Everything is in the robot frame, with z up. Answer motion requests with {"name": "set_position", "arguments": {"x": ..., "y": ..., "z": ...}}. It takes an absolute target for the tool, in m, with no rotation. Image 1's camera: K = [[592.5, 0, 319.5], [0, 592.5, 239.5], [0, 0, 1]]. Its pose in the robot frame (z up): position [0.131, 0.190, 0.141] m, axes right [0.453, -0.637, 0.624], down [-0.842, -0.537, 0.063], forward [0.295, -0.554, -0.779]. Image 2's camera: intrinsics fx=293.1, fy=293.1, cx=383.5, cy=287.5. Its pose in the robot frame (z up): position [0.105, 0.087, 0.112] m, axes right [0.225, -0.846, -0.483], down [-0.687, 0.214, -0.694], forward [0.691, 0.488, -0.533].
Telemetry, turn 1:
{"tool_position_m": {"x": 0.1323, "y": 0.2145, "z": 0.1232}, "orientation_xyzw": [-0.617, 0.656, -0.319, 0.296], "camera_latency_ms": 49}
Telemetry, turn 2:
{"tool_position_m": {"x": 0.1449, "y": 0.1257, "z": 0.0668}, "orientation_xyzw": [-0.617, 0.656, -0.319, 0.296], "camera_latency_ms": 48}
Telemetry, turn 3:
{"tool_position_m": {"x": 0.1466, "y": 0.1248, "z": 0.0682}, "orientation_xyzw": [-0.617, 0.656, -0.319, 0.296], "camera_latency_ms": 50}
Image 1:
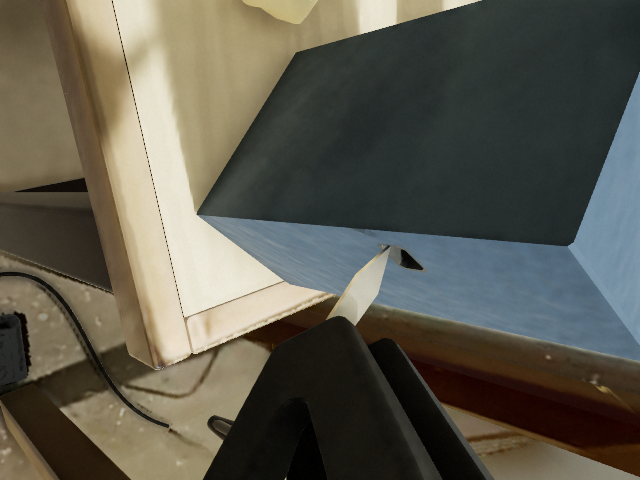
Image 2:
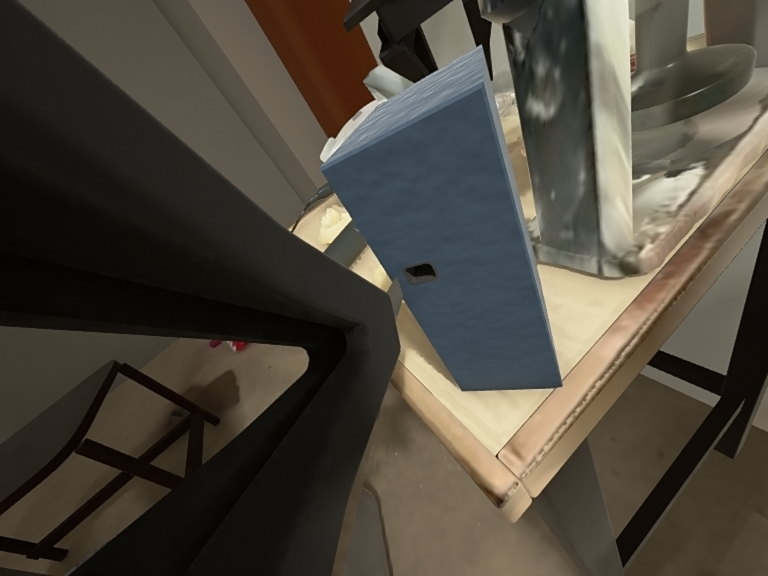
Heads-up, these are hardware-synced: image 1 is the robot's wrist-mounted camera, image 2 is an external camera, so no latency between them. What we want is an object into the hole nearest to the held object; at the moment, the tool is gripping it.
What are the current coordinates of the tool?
{"x": 0.1466, "y": 0.1248, "z": 0.0682}
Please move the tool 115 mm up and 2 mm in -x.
{"name": "set_position", "arguments": {"x": 0.1446, "y": 0.1248, "z": 0.1832}}
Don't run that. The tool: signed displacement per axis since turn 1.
{"x": 0.0143, "y": -0.0897, "z": -0.0550}
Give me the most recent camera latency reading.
50 ms
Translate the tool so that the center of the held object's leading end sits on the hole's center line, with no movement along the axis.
{"name": "set_position", "arguments": {"x": 0.1466, "y": 0.1187, "z": 0.0660}}
